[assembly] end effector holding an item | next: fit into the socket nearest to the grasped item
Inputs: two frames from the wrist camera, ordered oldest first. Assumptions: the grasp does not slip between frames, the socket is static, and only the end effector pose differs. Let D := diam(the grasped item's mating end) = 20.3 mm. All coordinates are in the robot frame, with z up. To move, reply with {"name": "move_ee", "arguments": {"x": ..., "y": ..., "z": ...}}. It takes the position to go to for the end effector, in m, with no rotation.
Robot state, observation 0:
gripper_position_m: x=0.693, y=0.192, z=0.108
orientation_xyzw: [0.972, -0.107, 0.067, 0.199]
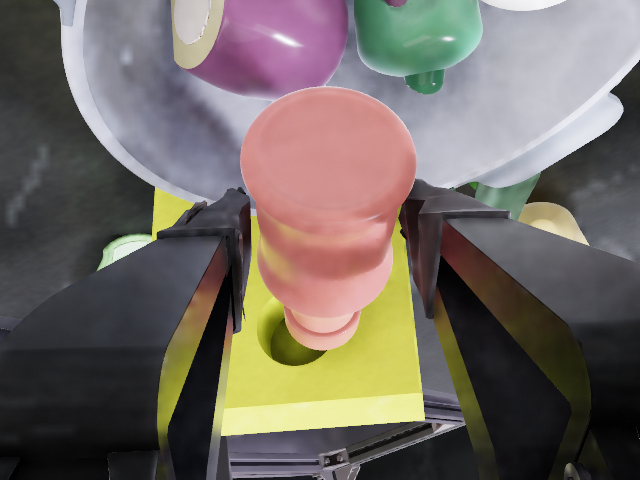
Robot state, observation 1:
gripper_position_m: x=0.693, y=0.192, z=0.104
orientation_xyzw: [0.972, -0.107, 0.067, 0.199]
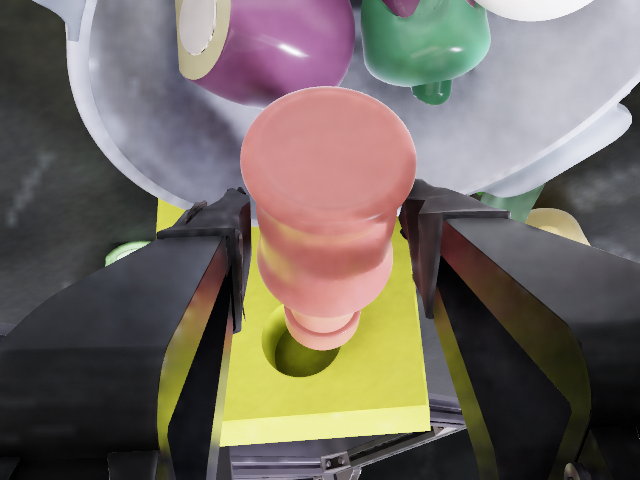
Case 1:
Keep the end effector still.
{"name": "move_ee", "arguments": {"x": 0.693, "y": 0.192, "z": 0.104}}
